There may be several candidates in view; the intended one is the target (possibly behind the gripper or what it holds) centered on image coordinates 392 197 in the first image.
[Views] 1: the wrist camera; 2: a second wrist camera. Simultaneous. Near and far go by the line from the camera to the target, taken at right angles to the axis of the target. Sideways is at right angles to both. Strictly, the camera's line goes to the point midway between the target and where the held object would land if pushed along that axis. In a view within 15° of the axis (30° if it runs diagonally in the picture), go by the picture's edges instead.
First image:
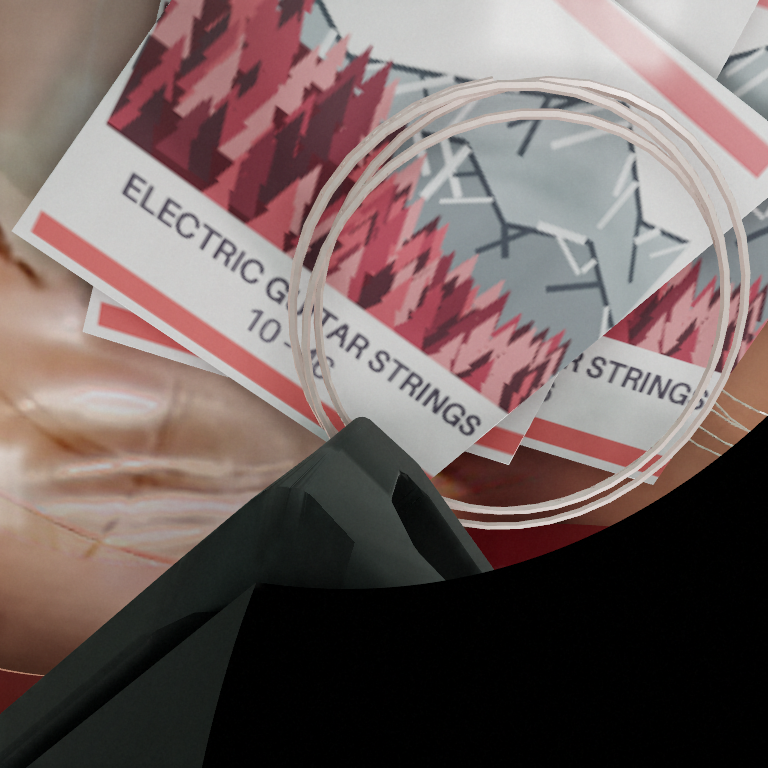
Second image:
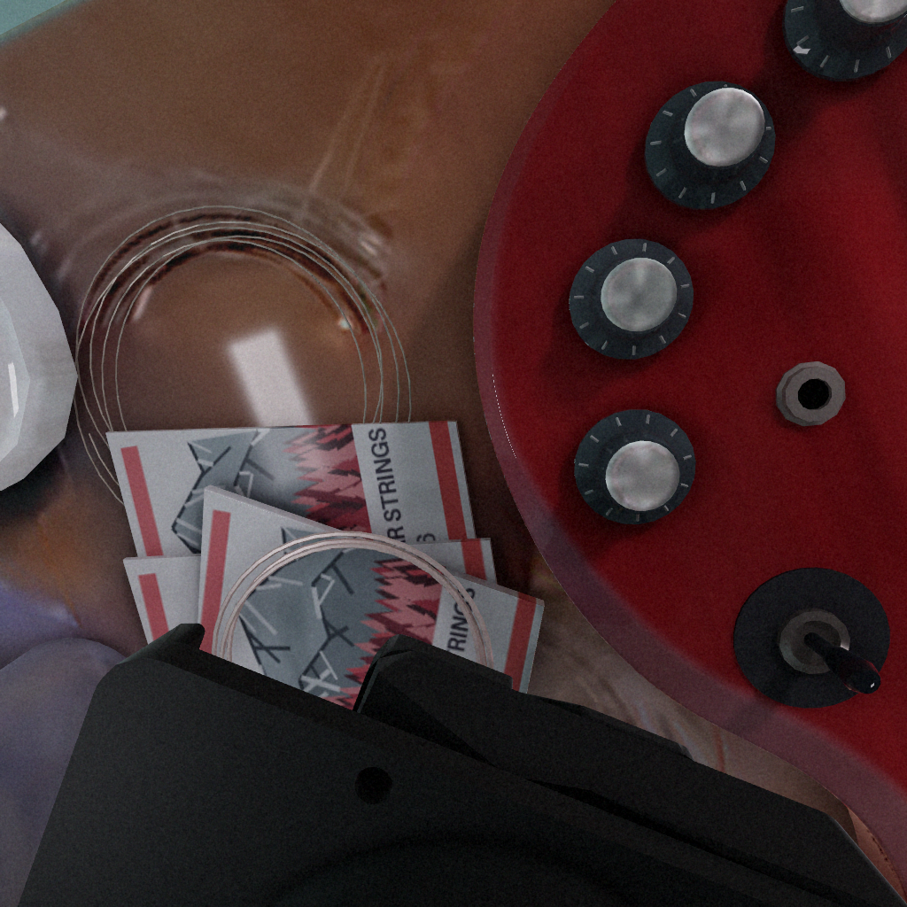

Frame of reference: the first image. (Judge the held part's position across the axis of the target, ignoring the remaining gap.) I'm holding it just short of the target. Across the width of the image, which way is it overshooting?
To the right.
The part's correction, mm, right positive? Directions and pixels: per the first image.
-20 mm
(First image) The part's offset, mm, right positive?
20 mm
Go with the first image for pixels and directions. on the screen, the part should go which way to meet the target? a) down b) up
b
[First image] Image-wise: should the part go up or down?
Up
